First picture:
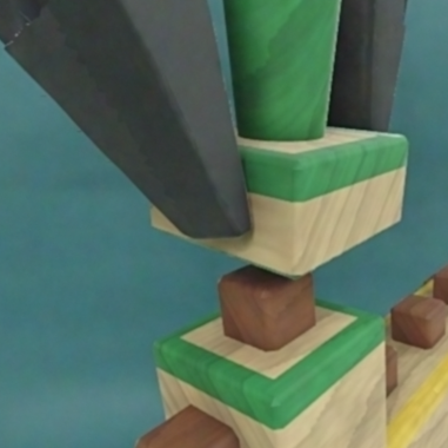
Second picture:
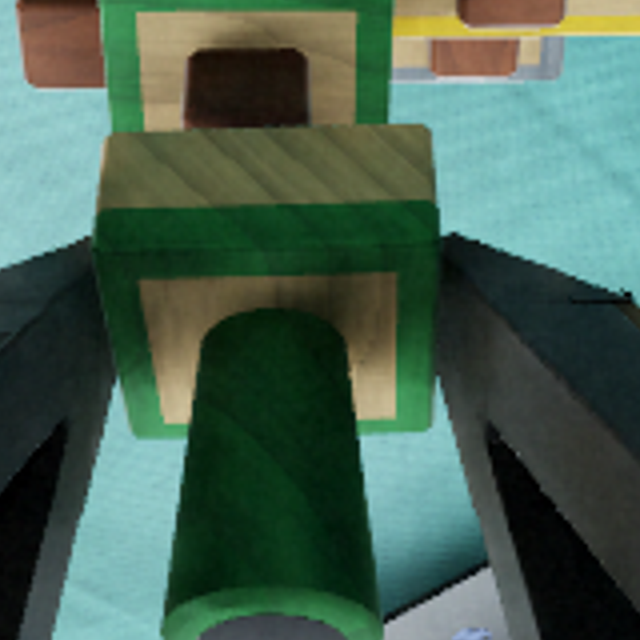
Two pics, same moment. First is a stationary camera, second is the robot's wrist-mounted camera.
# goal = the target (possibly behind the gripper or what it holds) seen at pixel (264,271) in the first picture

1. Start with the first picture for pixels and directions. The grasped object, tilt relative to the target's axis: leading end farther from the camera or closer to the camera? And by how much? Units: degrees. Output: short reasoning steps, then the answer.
If it were straight, the grasped object would be seen about 75° from end-on
It's seen about 71° from end-on
Its back end leans 75 - 71 = 4° closer to the camera, so its leading end points farther from the camera
Final answer: 4° farther
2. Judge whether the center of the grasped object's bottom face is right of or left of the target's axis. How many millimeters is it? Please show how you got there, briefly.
Leading end at [280, 227], target at [264, 271]
Gap along the axis ≈ 7.6 mm
Pushed straight on, it lands at [284, 267]
Its miss has a component of 19.9 px right
Scale that way ≈ 5.58 px/mm
Offset = 19.9 / 5.58 = 3.6 mm
Final answer: 3.6 mm right
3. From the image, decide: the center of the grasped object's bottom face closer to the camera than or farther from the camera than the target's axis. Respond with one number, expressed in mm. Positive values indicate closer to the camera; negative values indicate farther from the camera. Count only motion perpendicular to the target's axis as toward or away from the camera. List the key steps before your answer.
The first picture: leading end at [280, 227], target at [264, 271]
The second picture: leading end at [274, 227], target at [246, 164]
Let g be the gap along the axis, d the offset away from the first picture's camera, and s the offset to the right in the first picture
s ≈ 3.6 mm
In the first picture it looks 7.3 mm out along the axis: 0.94 g + 0.34 d - 0.01 s = 7.3
In the second picture it looks 6.4 mm out along the axis: 0.65 g - 0.56 d + 0.52 s = 6.4
Solving: g = 7.6 mm, d = 0.7 mm
Final answer: -0.7
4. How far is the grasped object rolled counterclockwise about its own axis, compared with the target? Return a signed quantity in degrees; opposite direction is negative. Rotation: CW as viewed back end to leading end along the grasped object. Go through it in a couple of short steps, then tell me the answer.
Across its leading end, its midline runs from [218, 209] to [358, 249]
Matched to the target, that would run from [220, 209] to [356, 250]
So it's rolled about 2° counterclockwise
Final answer: 2
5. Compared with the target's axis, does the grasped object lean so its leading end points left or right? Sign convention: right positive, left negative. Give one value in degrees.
-5
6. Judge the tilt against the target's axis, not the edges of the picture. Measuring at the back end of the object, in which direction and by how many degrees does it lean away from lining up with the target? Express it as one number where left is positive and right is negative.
-5°
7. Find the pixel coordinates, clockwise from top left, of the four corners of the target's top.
[213, 276], [263, 255], [314, 266], [265, 290]
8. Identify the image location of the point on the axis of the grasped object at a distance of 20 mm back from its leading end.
[281, 108]
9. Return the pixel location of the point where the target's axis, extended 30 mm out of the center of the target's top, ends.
[246, 93]
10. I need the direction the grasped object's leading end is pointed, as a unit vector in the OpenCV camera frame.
[-0.02, 0.93, 0.37]
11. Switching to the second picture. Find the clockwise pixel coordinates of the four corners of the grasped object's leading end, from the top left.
[101, 124], [432, 114], [426, 317], [138, 324]
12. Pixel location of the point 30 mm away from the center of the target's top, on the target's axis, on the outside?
[240, 376]
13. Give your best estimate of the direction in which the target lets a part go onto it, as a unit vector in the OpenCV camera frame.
[-0.02, -0.59, 0.81]
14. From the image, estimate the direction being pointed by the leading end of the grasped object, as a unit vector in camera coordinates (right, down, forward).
[-0.02, -0.68, 0.73]
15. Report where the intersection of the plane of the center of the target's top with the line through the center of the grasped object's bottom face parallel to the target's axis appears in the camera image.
[274, 179]
